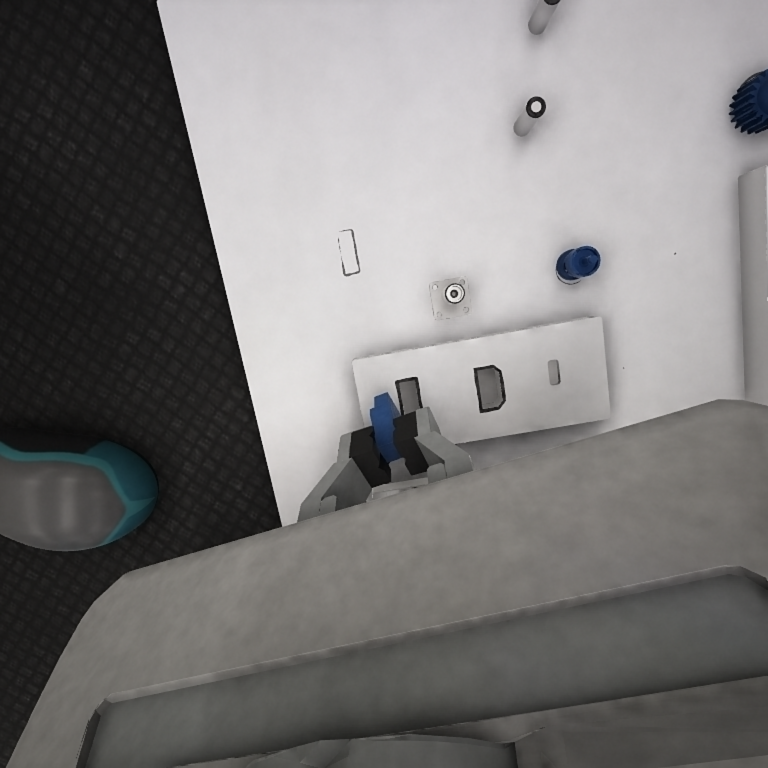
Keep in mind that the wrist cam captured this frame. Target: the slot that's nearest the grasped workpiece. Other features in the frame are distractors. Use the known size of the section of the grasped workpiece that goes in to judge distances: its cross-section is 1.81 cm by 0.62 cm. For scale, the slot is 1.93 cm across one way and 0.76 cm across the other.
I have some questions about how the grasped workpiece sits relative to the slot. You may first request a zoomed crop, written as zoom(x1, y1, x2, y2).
zoom(310, 330, 450, 470)
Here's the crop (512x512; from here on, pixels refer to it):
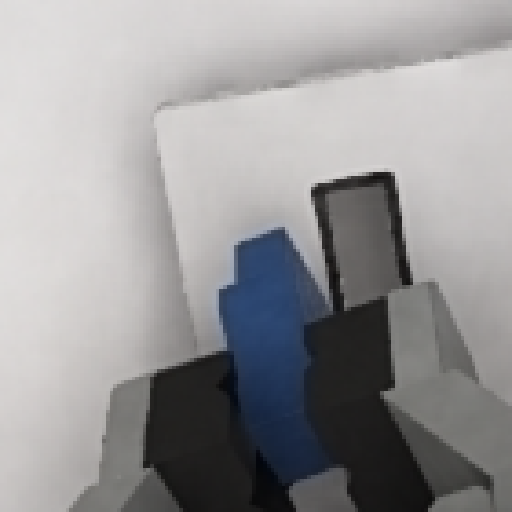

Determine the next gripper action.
Tilt the grasped workpiece's tail end 3° left and 27° up in the image, pivoting on its leading end. Twist it 15° clockwise, as seen from its tail end. Move the grasped workpiece 9.5 mm right and 0.7 mm up in the image. Then slide it straight in.

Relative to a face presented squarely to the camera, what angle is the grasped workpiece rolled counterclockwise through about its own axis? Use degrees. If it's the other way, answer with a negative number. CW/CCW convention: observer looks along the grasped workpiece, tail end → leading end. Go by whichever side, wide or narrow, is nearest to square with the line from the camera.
22
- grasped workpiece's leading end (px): (291, 289)
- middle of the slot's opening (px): (367, 261)
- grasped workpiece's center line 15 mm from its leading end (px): (296, 377)
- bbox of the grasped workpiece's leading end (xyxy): [234, 225, 345, 349]
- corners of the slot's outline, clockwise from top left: (324, 192), (384, 182), (408, 330), (349, 339)
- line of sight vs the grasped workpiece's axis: 40°
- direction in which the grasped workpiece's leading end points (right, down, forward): [-0.03, -0.60, 0.80]

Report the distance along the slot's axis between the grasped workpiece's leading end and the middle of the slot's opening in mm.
Unclear from nearly end-on: roughly 3 to 22 mm. A look from the side would help.
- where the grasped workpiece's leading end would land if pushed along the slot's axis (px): (292, 266)
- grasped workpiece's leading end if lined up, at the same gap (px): (371, 284)
